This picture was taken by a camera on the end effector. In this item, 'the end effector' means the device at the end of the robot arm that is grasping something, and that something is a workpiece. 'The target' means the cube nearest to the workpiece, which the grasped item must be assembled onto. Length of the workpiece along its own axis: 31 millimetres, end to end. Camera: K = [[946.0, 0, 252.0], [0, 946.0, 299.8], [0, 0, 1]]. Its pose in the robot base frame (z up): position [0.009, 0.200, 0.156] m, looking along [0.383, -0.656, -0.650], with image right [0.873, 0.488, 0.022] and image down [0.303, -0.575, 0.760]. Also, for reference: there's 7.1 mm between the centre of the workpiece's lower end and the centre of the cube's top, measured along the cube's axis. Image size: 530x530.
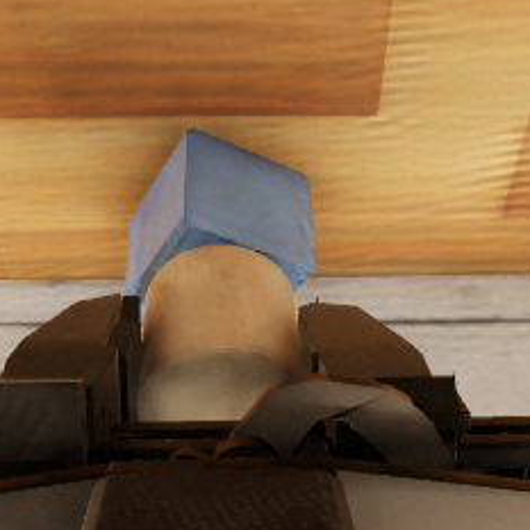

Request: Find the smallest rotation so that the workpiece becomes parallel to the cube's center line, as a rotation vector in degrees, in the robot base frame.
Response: [10, 5, 0]
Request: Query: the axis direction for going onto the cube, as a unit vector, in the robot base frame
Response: [0.00, 0.00, -1.00]
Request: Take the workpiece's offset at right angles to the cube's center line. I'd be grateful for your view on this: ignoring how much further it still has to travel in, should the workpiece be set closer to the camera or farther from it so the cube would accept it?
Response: farther
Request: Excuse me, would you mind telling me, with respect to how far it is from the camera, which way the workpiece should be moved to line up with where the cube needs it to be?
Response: Farther from the camera
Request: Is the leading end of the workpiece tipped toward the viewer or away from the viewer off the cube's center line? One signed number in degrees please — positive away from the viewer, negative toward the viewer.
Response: +11.5
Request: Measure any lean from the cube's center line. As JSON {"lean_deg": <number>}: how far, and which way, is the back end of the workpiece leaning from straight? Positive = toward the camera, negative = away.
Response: {"lean_deg": 11.5}
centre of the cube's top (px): (218, 291)
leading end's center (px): (220, 302)
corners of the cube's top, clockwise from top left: (185, 222), (318, 271), (247, 350), (123, 310)
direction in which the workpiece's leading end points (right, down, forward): [-0.03, -0.61, 0.79]
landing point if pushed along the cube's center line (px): (220, 275)
